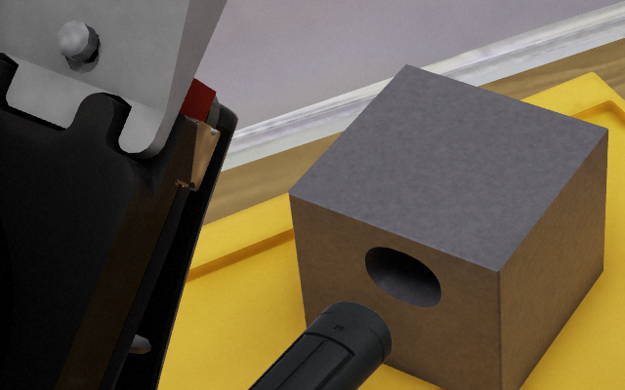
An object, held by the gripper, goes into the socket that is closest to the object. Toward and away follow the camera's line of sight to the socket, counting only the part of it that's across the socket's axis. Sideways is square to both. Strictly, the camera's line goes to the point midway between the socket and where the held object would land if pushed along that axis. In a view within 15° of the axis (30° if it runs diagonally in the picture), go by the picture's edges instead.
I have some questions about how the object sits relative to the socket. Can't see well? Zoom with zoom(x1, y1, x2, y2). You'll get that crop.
zoom(210, 120, 480, 390)
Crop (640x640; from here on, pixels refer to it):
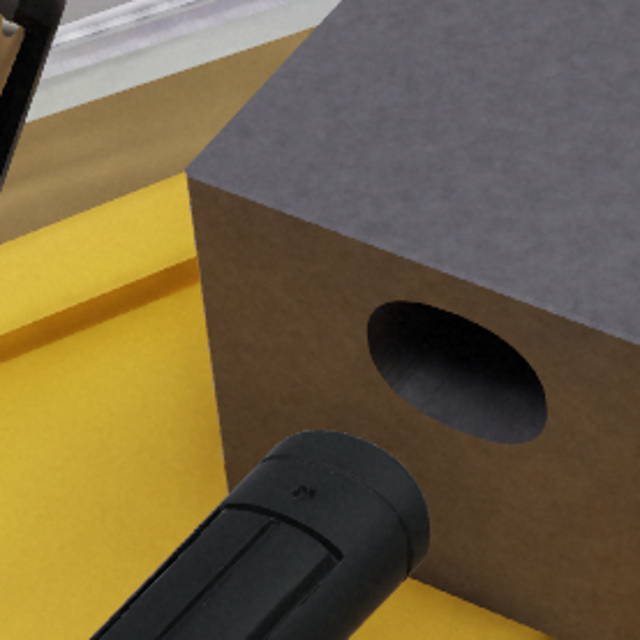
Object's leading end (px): (362, 489)
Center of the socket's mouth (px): (456, 372)
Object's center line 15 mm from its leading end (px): (280, 574)
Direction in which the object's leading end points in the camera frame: [0.54, -0.48, 0.69]
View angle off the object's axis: 48°
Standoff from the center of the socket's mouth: 21.5 mm
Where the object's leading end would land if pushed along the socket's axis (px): (474, 353)
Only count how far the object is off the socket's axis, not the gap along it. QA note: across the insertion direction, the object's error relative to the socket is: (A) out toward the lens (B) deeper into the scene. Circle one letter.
A
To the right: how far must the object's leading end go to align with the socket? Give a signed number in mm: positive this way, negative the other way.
-0.2
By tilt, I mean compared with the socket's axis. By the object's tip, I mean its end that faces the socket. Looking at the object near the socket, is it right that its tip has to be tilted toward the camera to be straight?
Yes
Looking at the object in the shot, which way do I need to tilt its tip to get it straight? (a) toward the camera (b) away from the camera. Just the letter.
a
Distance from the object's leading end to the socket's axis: 4.6 mm
